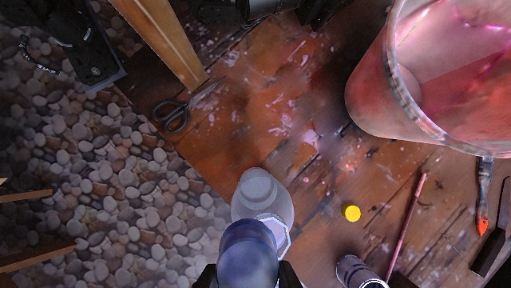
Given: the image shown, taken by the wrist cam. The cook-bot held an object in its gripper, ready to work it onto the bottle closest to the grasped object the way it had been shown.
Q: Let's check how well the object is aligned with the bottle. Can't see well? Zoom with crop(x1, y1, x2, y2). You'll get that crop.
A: crop(190, 158, 320, 288)
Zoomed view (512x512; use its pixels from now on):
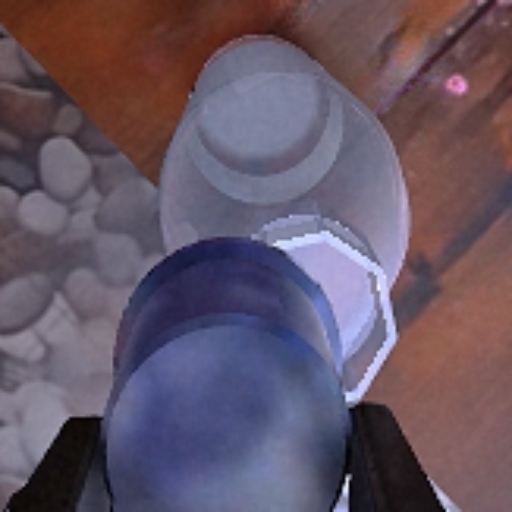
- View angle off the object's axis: 29.1 deg
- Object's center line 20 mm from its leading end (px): (226, 449)
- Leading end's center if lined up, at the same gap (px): (314, 337)
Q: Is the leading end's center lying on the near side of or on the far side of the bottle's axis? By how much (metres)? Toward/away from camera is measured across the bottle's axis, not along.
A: Far side, 0.0003 m
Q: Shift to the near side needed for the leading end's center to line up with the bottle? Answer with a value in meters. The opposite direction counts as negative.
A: +0.0003
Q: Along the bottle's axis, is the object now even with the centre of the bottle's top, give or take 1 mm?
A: No
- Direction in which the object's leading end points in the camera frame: [-0.03, 0.04, 1.00]
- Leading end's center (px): (228, 351)
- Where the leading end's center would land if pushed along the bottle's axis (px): (228, 334)
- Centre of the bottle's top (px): (310, 321)
